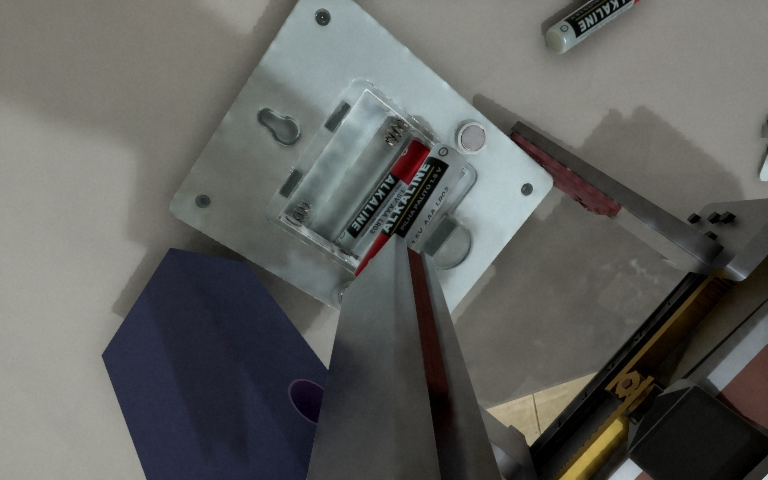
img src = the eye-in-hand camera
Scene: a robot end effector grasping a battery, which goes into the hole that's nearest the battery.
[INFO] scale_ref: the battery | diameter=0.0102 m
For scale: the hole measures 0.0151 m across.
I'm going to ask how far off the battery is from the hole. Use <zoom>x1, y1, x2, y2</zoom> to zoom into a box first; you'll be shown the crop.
<zoom>200, 160, 520, 480</zoom>
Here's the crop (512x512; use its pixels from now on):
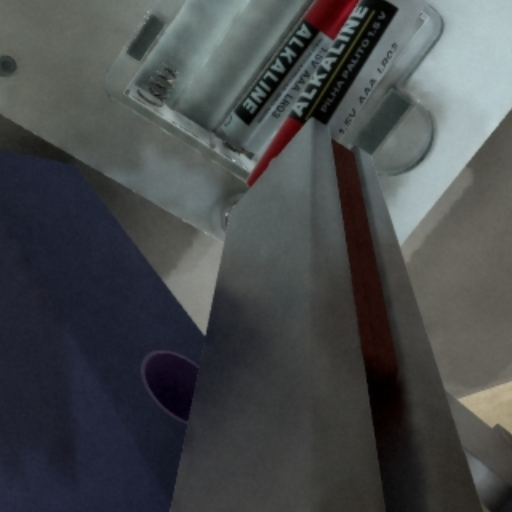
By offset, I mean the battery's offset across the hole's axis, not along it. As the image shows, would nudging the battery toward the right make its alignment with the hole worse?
No
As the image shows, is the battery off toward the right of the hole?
No
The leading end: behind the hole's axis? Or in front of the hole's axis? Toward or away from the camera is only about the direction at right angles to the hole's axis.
Behind
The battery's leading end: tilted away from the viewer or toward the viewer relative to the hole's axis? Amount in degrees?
Toward, 13°
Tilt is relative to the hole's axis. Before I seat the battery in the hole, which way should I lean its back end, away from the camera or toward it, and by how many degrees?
Toward the camera, by 13 degrees.
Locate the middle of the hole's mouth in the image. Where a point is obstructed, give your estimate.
[183, 386]
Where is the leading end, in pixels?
[266, 205]
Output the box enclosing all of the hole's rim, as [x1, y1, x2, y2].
[144, 353, 220, 423]
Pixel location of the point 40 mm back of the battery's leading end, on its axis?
[388, 9]
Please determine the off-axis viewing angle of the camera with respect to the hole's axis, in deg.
58°
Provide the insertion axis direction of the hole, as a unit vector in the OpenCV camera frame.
[-0.59, 0.80, 0.15]
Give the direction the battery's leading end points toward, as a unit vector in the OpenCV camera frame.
[-0.53, 0.84, -0.08]
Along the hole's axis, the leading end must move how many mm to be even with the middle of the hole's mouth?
33 mm
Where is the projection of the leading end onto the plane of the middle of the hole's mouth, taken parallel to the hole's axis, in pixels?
[158, 349]
